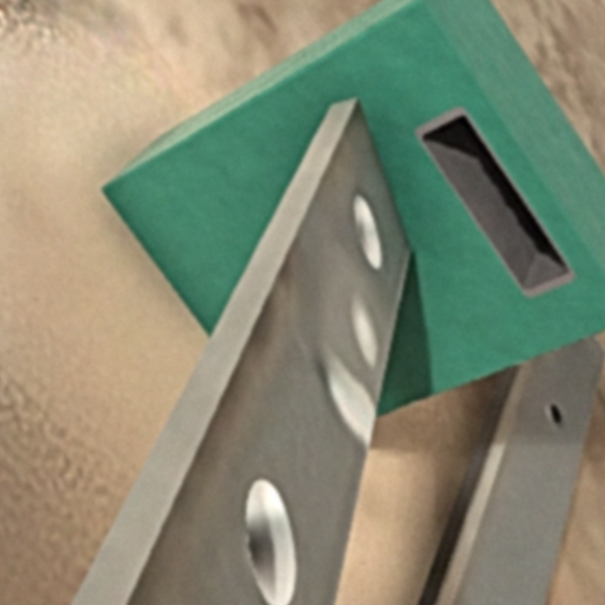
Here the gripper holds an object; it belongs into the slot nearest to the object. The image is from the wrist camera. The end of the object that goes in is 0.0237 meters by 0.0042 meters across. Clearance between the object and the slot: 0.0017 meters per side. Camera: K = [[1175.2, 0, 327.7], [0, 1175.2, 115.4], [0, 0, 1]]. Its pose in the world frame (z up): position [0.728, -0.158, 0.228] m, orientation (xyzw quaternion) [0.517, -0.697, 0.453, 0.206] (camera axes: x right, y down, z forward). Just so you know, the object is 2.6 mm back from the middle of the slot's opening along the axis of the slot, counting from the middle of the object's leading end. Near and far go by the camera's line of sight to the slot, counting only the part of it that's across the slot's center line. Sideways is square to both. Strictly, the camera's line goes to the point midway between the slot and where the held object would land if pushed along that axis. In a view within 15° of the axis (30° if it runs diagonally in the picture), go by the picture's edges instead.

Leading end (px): (371, 177)
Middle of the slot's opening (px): (495, 204)
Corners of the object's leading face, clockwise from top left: (330, 104), (358, 95), (412, 249), (384, 256)
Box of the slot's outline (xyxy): [419, 113, 571, 291]
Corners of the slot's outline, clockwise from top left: (419, 136), (464, 113), (571, 272), (524, 291)
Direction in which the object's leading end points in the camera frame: [0.15, -0.29, 0.94]
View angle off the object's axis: 21.3°
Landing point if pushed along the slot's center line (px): (377, 169)
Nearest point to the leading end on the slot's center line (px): (491, 213)

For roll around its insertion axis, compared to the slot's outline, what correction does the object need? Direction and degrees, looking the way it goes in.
Counterclockwise 15.5°

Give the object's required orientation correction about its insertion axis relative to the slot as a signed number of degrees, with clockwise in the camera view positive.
-15.5°

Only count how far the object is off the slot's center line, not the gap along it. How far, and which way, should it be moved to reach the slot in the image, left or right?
17 mm right

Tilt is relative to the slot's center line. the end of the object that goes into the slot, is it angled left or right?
left

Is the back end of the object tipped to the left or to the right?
right

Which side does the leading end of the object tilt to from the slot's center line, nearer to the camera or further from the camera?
Further

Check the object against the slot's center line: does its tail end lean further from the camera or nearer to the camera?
Nearer

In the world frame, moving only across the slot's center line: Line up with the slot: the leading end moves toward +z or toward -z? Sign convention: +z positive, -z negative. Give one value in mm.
12

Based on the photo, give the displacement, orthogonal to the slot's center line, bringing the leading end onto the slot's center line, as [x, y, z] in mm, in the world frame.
[-11.2, -4.7, 12.4]

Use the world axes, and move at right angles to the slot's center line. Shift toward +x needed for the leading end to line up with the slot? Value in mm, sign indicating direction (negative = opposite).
-11

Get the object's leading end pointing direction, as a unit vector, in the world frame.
[0.38, -0.89, -0.24]
